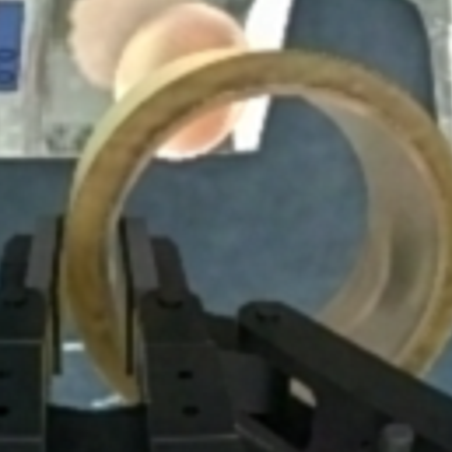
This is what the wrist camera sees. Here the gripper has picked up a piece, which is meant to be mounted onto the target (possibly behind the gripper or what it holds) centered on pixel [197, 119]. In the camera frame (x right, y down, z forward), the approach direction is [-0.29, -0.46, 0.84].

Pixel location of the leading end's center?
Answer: x=241, y=217
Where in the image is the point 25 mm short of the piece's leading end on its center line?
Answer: x=258, y=238
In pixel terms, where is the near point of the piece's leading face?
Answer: x=165, y=64
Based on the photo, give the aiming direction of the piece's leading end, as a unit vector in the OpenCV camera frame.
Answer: [-0.21, -0.02, 0.98]
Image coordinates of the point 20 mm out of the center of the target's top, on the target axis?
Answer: x=212, y=151
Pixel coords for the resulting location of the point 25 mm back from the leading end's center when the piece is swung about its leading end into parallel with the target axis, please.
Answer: x=266, y=274
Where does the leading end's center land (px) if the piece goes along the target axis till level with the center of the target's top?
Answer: x=200, y=126
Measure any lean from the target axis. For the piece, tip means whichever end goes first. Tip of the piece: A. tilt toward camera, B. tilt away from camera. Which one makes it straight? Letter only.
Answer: A
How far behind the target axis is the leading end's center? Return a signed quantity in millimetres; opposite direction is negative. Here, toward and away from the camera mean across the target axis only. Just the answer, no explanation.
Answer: 3.5
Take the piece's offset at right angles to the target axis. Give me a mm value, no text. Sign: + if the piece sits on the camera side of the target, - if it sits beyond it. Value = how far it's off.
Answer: -3.5
